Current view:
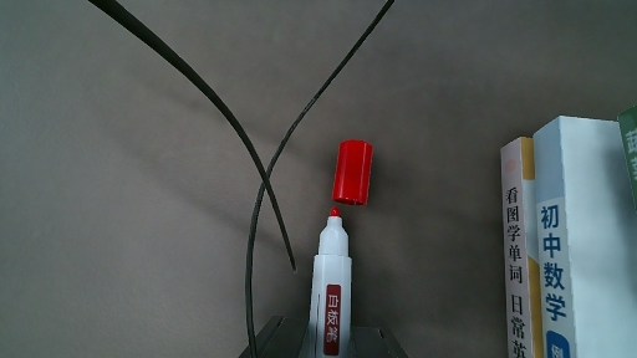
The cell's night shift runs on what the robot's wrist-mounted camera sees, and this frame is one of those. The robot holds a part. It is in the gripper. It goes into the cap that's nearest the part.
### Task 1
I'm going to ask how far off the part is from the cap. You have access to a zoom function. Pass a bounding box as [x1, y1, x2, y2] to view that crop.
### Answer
[260, 170, 390, 300]
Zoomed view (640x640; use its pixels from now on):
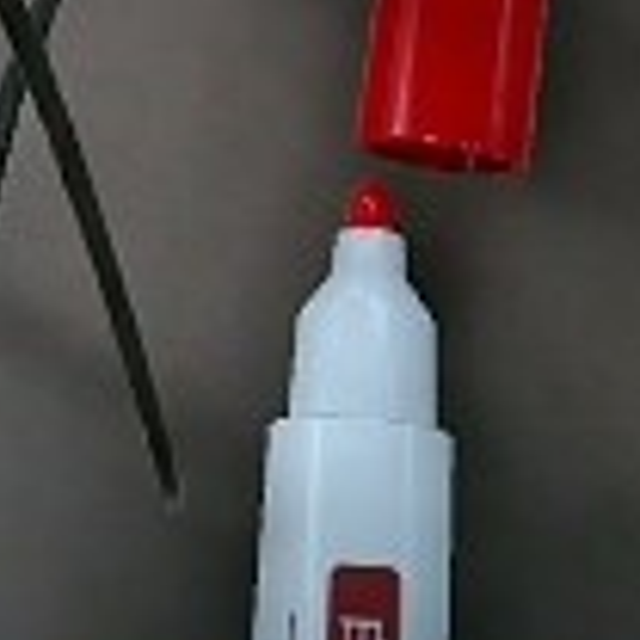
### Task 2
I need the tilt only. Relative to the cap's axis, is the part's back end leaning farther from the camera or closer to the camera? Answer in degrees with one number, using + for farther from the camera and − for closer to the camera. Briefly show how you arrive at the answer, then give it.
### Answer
If it were straight, the part would be seen about 82° from end-on
It's seen about 71° from end-on
Its back end leans 82 - 71 = 11° closer to the camera, so its leading end points farther from the camera
=> -11
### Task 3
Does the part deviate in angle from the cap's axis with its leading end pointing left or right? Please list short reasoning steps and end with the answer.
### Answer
Leading end at (372, 179)
30 mm back along its center line: (357, 498)
If it were straight, that would be at (329, 495)
The difference has a component of 29.5 px right
At about 10.97 px/mm, that's 29.5 / 10.97 = 2.7 mm
Its back end leans asin(2.7 / 30) = 5° that way, so its leading end points left
=> Left
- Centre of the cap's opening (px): (440, 158)
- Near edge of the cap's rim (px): (443, 146)
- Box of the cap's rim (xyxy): [370, 142, 512, 173]
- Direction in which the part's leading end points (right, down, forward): [0.07, -0.91, 0.42]
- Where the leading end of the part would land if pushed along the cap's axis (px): (376, 155)
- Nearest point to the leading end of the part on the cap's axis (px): (437, 183)
